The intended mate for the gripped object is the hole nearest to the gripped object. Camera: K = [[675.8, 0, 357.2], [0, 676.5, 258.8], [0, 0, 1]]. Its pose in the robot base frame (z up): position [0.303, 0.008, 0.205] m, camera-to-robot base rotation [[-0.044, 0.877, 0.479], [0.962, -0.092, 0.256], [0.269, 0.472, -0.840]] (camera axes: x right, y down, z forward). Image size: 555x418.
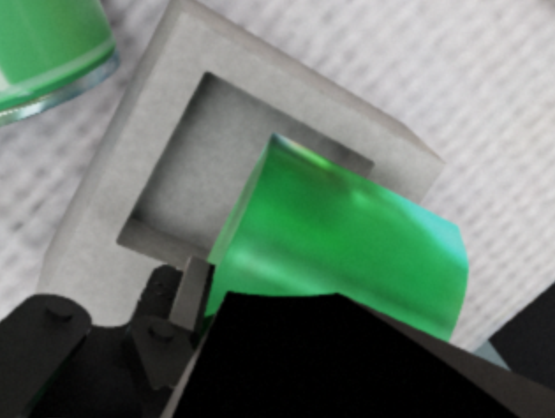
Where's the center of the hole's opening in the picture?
(248,202)
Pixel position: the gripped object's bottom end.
(320,262)
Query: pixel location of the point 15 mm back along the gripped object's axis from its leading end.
(319,289)
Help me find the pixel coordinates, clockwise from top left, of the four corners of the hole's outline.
(205,69), (376,162), (283,309), (114,243)
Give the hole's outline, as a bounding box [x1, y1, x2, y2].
[114, 69, 376, 309]
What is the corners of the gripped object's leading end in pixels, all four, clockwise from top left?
(272,131), (460,226), (358,368), (187,296)
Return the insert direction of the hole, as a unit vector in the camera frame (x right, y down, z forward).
[-0.27, -0.47, 0.84]
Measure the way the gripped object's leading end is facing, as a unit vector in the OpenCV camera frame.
[-0.03, -0.51, 0.86]
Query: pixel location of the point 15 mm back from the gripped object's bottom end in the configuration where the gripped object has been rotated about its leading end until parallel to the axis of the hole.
(331,287)
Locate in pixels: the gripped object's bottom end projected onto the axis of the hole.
(261,241)
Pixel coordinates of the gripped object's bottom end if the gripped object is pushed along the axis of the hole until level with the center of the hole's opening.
(301,222)
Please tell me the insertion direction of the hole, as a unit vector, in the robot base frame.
[0.00, 0.00, -1.00]
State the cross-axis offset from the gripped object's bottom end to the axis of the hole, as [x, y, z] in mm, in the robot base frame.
[-9.1, -17.8, 0.0]
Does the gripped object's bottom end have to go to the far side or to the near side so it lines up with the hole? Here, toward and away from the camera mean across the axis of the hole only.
Near side
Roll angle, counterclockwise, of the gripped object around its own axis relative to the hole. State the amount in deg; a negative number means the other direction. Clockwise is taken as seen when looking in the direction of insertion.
+4
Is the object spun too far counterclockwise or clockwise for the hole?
Counterclockwise
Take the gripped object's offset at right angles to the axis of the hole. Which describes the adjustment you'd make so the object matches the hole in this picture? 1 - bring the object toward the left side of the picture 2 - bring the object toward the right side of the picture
1
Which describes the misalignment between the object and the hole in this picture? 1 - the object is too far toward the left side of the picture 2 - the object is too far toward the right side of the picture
2
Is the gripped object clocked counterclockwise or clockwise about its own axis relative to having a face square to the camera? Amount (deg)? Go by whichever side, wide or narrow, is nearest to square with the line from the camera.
Clockwise, 26°
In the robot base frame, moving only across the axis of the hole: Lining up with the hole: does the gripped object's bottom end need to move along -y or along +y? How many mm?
-y, 18 mm
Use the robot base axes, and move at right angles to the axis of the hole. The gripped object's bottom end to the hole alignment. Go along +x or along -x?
-x
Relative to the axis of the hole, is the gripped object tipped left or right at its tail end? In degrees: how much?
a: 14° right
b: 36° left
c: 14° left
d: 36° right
c
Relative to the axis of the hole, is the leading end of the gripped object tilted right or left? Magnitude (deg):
Right, 14°
